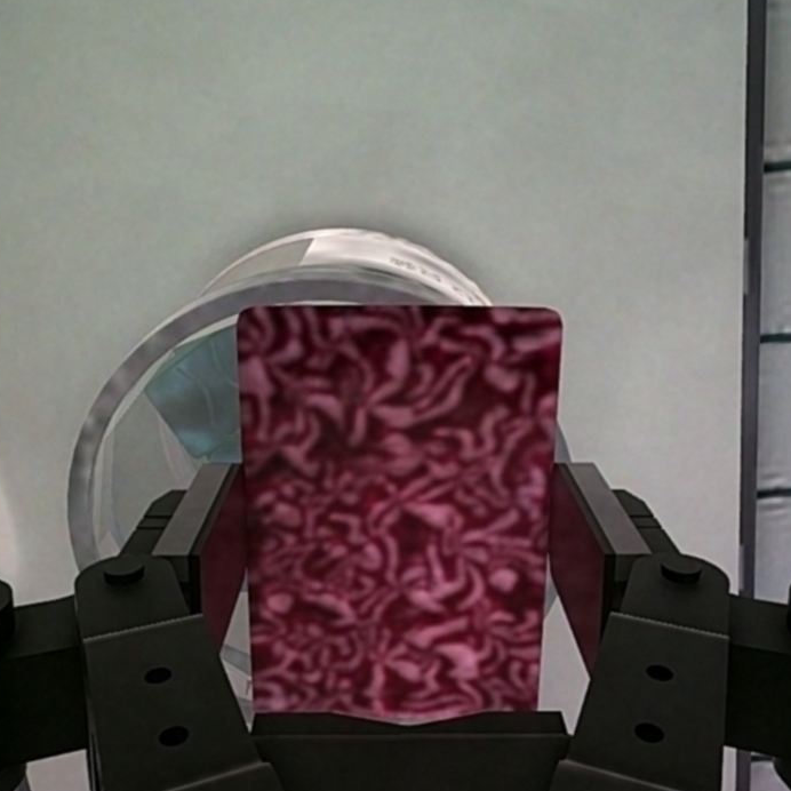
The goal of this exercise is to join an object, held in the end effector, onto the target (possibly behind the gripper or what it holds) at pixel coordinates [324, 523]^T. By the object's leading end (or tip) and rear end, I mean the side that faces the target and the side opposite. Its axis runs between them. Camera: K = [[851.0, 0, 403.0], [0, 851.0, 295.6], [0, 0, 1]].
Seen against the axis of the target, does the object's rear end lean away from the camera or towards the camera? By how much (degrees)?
Away, 1 deg
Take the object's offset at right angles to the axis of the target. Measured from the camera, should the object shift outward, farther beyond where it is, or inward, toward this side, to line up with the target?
Outward
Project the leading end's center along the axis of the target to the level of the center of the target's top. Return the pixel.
(393,496)
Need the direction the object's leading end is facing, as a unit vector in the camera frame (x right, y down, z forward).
[-0.02, -0.28, 0.96]
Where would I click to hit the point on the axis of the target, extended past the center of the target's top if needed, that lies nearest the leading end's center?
(320,555)
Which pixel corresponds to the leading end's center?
(394,525)
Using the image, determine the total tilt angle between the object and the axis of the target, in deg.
1 deg
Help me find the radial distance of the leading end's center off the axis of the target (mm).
15.2 mm
